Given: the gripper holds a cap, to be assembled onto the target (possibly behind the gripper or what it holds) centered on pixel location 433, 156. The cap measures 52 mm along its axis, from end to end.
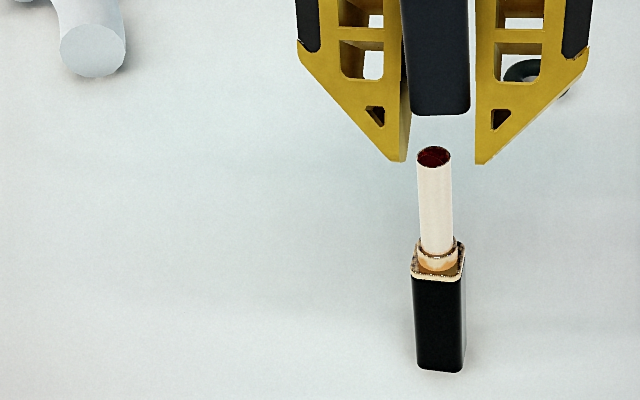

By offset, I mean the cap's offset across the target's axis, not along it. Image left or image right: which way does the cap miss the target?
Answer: Image right
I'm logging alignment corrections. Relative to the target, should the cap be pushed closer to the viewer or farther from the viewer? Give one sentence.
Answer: It should be pushed farther from the viewer.
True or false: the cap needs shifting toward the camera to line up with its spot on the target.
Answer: False
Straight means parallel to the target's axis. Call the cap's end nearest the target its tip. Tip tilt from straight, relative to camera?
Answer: 10° away from the camera.
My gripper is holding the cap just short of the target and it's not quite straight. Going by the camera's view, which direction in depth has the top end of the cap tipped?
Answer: Toward the camera
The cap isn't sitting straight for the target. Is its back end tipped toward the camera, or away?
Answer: Toward
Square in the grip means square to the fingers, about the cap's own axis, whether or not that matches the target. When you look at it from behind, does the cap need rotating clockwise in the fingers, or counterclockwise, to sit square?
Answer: clockwise
